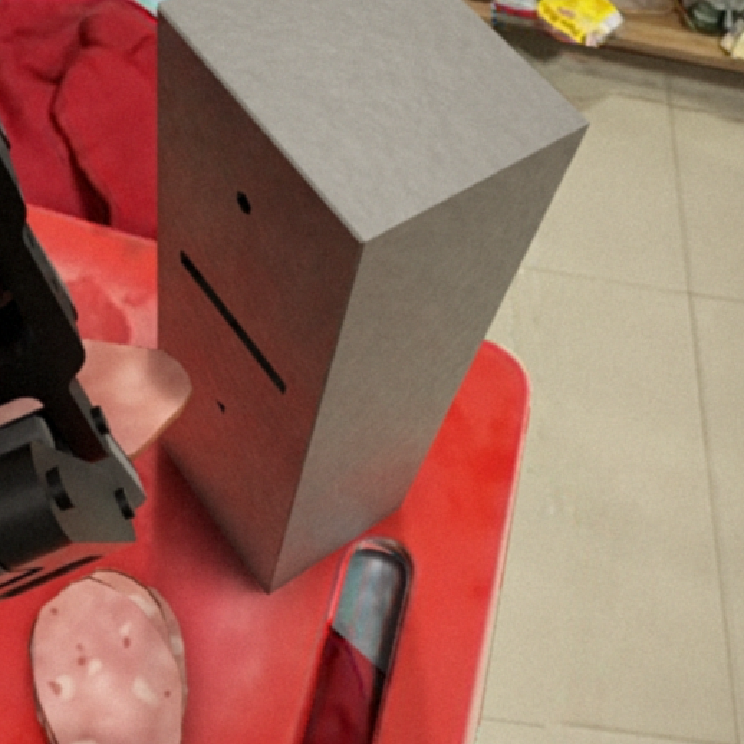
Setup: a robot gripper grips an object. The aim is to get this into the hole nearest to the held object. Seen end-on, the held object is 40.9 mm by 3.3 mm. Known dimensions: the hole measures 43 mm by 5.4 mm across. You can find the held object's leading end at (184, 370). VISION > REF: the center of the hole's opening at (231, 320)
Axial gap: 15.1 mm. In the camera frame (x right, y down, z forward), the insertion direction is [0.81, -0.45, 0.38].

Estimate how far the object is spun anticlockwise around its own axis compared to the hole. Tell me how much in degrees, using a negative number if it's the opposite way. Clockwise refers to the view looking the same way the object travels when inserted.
+19
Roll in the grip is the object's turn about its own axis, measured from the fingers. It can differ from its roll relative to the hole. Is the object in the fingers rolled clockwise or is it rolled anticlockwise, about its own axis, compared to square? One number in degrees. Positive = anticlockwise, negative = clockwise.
+19
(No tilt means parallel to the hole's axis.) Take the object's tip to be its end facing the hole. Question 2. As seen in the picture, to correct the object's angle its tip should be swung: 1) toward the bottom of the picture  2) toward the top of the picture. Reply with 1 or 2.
2
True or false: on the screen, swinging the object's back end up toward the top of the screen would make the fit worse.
True
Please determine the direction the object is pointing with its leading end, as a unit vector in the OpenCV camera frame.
[0.88, -0.28, 0.39]
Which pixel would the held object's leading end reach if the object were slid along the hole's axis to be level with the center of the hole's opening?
(241, 339)
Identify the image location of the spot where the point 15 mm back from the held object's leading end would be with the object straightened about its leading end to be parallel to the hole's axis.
(125, 402)
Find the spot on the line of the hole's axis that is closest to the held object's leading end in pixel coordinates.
(174, 350)
